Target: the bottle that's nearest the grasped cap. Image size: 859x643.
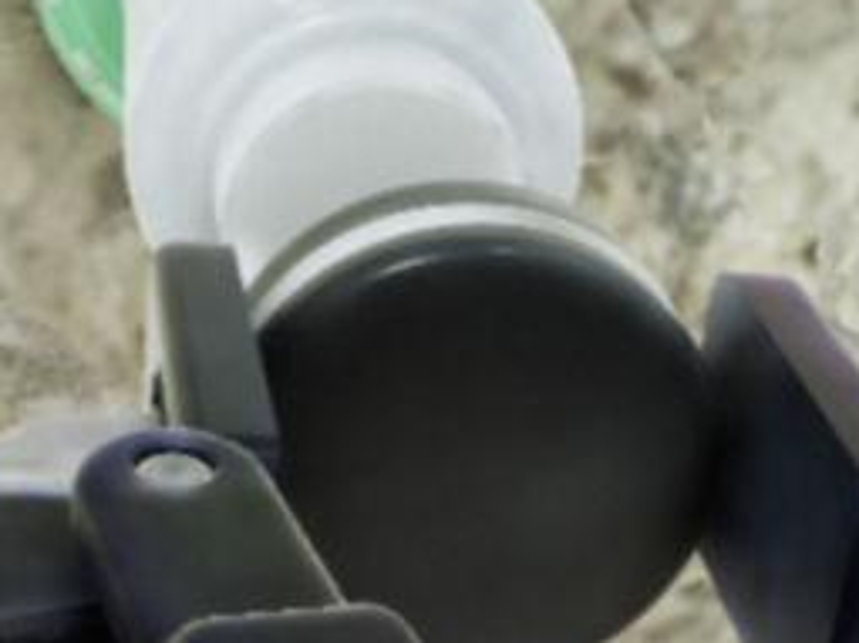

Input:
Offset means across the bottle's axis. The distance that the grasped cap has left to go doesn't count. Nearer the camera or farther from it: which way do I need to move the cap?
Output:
Nearer the camera.
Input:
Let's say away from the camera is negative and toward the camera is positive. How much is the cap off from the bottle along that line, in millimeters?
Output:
-3.0 mm
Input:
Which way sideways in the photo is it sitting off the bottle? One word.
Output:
right
